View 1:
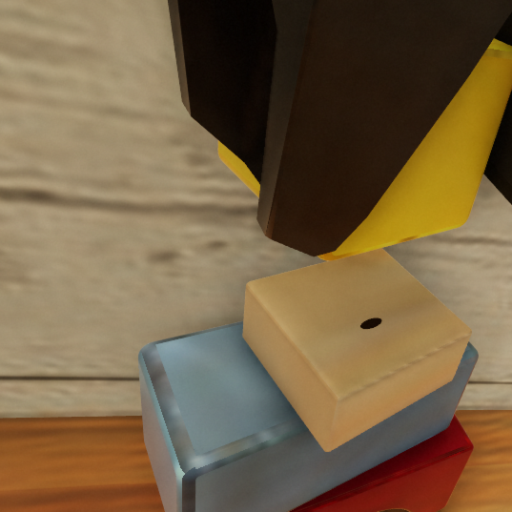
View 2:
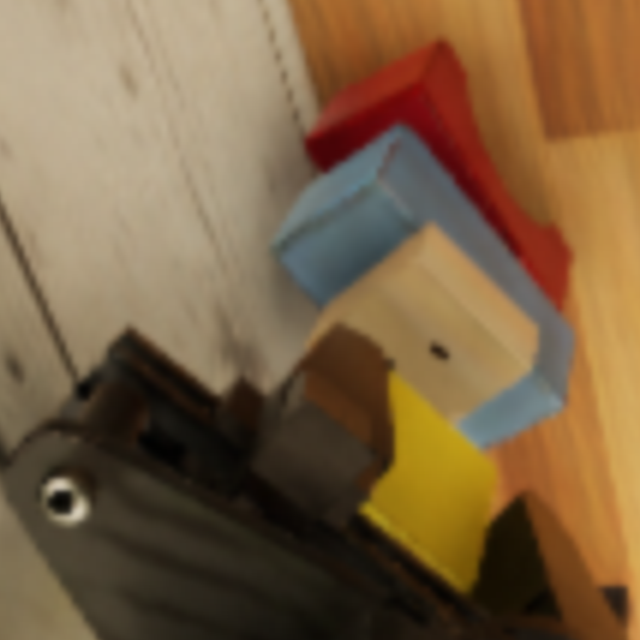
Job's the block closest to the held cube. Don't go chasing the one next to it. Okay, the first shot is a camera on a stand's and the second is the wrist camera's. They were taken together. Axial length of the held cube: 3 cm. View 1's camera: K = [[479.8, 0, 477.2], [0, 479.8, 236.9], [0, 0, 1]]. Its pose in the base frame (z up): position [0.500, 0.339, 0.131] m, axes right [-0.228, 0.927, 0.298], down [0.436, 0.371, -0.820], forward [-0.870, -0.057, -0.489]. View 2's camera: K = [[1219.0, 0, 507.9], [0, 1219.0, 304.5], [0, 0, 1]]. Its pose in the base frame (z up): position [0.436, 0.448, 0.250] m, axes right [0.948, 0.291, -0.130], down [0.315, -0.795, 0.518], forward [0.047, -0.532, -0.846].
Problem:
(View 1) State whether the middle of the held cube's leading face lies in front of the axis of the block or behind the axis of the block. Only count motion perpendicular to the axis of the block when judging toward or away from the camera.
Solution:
Behind
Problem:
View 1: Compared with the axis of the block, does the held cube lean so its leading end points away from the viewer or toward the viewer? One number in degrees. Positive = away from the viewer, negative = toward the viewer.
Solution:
-0.9
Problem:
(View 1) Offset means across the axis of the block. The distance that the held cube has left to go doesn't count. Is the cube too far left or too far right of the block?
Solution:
left
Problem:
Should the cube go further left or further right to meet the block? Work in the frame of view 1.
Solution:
right
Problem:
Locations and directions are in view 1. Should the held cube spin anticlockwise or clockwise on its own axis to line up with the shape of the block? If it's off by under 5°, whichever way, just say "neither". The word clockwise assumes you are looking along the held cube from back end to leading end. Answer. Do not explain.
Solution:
neither
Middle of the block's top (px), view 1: (364,306)
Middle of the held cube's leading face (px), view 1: (347,197)
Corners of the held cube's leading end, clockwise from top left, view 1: (215,162), (364,151), (467,228), (320,269)
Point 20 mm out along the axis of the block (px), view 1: (387,213)
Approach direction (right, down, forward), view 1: [-0.30, 0.82, 0.49]
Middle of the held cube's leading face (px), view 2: (383,456)
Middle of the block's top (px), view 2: (417,358)
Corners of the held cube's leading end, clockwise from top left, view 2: (266,446), (380,355), (502,466), (385,546)
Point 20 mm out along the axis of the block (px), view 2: (394,425)
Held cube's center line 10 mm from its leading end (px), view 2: (368,494)
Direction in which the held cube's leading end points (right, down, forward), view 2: [0.15, -0.51, 0.85]
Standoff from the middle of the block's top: 19.8 mm
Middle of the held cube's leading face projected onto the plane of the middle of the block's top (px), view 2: (406,388)
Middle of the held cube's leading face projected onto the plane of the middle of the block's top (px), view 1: (329,290)
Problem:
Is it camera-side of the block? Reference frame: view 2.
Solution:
No.
